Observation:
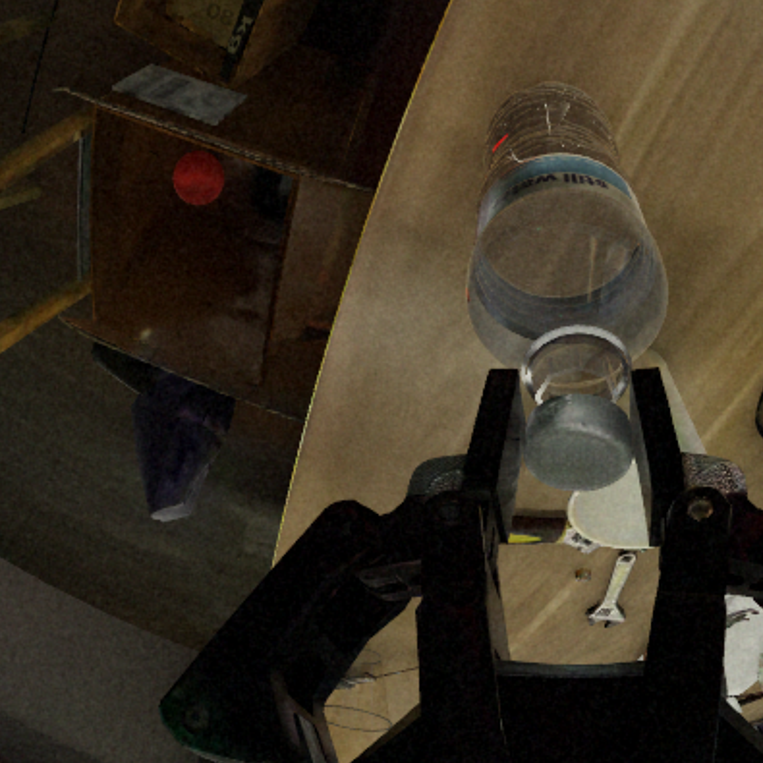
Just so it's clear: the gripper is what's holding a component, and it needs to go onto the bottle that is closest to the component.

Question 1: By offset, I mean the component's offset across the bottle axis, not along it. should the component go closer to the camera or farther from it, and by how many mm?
closer to the camera, 3.3 mm

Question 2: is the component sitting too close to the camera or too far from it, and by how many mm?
too far from the camera, 3.3 mm

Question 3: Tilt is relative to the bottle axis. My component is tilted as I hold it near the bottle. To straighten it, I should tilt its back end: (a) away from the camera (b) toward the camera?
b

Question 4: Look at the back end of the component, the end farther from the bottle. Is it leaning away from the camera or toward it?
Away

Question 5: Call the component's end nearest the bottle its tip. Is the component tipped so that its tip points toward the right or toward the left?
Its tip points toward the right.

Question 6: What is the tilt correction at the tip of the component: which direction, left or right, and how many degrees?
Left, 4°
